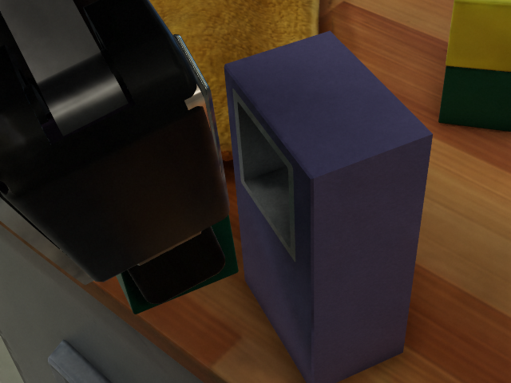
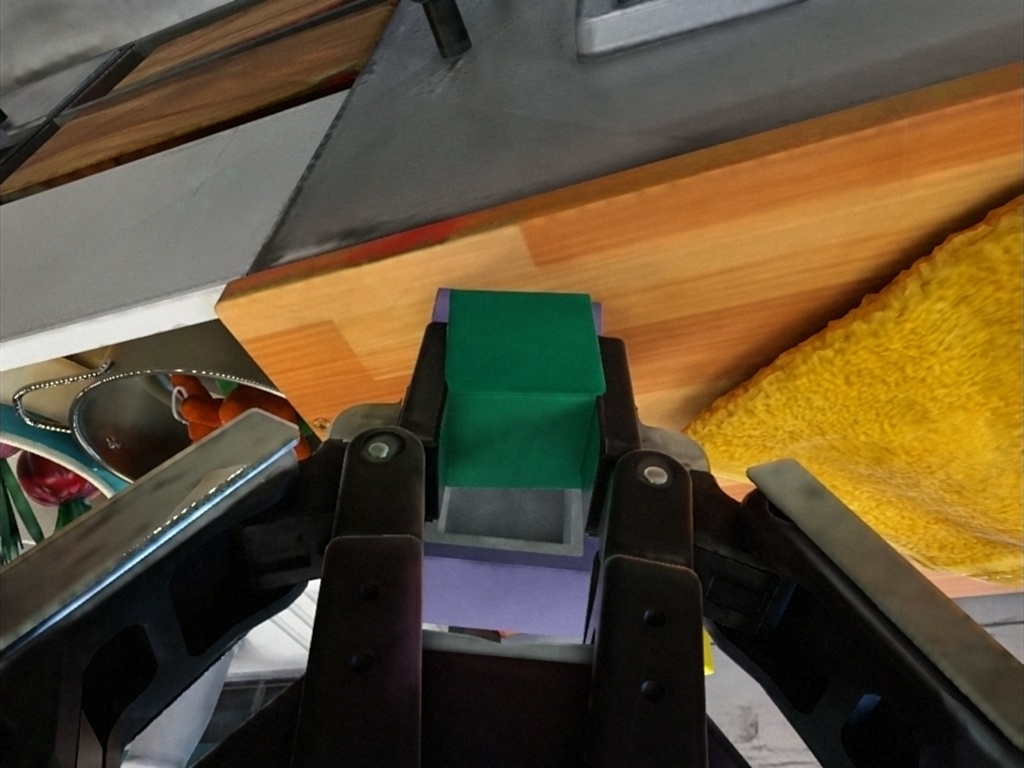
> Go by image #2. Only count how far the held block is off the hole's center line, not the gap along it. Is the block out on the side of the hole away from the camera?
Yes
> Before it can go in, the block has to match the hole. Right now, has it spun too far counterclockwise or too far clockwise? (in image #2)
counterclockwise
